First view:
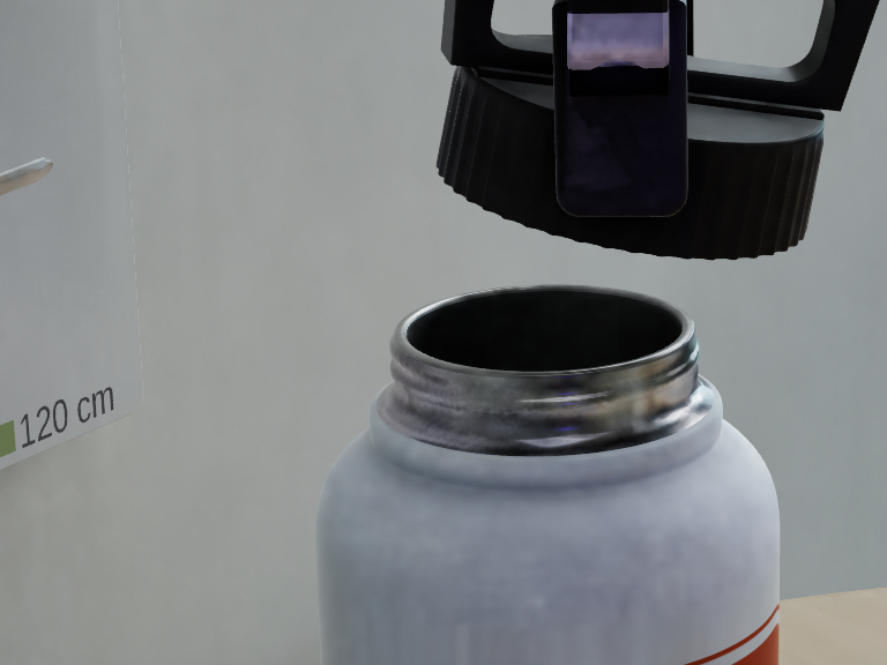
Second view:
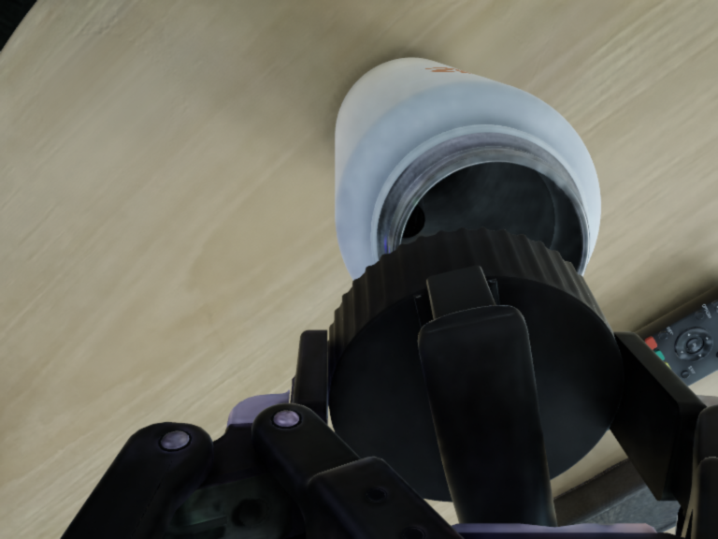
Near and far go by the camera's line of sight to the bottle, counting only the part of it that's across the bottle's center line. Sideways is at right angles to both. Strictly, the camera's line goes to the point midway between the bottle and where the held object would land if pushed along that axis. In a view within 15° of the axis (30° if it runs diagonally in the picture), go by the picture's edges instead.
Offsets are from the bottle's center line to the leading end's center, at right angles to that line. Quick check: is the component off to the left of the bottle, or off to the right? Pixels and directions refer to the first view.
It's off to the right.

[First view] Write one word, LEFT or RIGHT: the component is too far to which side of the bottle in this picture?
RIGHT

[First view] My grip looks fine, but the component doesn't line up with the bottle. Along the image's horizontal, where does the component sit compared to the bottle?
To the right of it.

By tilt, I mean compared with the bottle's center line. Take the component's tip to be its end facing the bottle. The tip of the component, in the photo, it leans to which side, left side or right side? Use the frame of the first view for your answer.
left

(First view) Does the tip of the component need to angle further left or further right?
Further right

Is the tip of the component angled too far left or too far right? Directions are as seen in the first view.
Too far left

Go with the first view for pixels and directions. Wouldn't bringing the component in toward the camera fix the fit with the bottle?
No

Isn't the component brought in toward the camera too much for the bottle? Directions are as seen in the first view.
Yes
